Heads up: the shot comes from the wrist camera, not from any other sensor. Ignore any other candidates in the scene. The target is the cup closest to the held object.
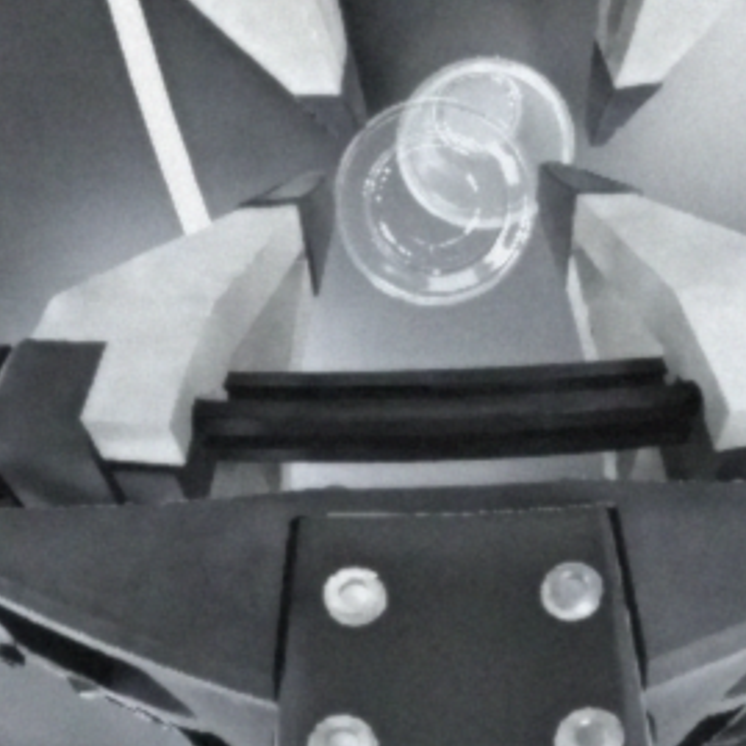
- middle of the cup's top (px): (486, 147)
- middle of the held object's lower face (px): (435, 201)
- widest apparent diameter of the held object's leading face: 208 px
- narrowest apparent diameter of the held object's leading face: 202 px
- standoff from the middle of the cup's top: 1.33 cm
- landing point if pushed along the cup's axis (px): (435, 181)
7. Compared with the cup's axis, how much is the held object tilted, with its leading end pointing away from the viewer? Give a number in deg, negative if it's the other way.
18
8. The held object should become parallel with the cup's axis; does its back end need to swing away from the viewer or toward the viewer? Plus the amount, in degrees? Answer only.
away, 18°
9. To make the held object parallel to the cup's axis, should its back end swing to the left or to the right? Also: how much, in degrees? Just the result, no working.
left, 2°
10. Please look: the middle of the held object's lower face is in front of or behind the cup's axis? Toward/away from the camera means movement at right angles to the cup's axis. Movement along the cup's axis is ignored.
behind
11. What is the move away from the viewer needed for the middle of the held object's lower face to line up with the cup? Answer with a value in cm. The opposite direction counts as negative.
-0.75
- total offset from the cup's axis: 1.52 cm
